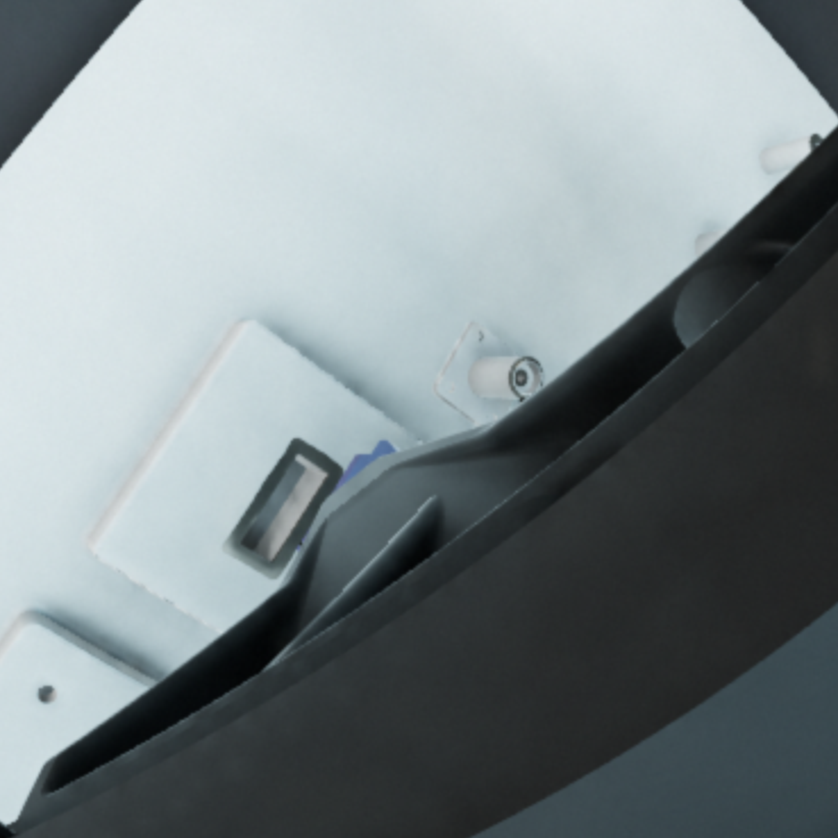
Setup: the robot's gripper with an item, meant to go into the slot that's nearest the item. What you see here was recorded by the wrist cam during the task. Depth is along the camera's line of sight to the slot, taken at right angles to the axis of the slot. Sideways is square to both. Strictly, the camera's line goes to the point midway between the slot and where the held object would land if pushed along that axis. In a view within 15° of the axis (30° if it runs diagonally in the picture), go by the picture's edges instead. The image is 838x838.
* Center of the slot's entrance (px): [285, 508]
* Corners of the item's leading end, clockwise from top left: [355, 454], [385, 475], [328, 571], [295, 550]
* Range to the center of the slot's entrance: 16.2 cm
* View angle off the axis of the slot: 22.9°
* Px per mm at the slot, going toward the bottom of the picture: 5.5
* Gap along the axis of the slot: 17.2 mm
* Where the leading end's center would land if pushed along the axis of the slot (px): [301, 497]
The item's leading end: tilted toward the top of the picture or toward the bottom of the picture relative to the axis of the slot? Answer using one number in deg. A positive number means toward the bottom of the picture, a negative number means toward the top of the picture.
5.7
